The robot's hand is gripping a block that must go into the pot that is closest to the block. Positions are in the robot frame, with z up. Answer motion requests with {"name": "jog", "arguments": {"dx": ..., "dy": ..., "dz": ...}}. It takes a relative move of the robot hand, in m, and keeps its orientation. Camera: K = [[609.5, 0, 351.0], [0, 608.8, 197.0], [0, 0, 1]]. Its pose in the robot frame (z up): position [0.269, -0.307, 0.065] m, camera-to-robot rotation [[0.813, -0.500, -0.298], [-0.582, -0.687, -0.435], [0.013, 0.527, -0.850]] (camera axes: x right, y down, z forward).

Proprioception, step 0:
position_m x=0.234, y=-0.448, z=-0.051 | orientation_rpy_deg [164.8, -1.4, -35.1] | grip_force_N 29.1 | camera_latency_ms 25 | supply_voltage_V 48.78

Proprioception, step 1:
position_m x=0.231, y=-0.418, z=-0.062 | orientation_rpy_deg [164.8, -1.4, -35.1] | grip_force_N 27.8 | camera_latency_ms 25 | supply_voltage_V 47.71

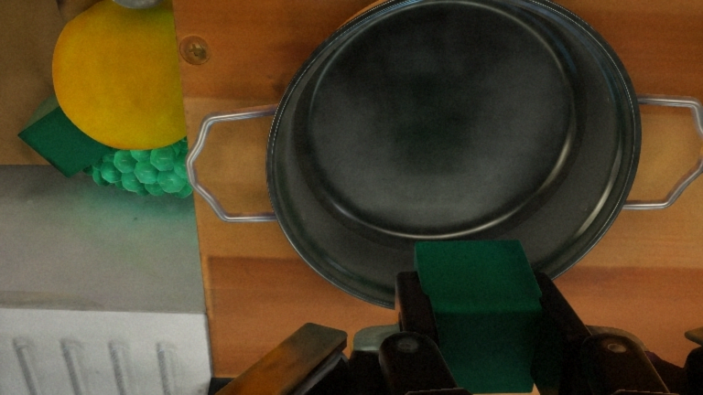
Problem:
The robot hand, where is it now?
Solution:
x=0.231, y=-0.418, z=-0.062

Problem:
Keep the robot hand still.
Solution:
{"name": "jog", "arguments": {"dx": 0.000, "dy": 0.000, "dz": 0.000}}

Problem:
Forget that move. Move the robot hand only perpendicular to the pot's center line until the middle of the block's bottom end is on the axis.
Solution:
{"name": "jog", "arguments": {"dx": 0.014, "dy": 0.028, "dz": 0.000}}

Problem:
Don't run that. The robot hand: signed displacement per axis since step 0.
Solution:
x=-0.003, y=0.030, z=-0.011
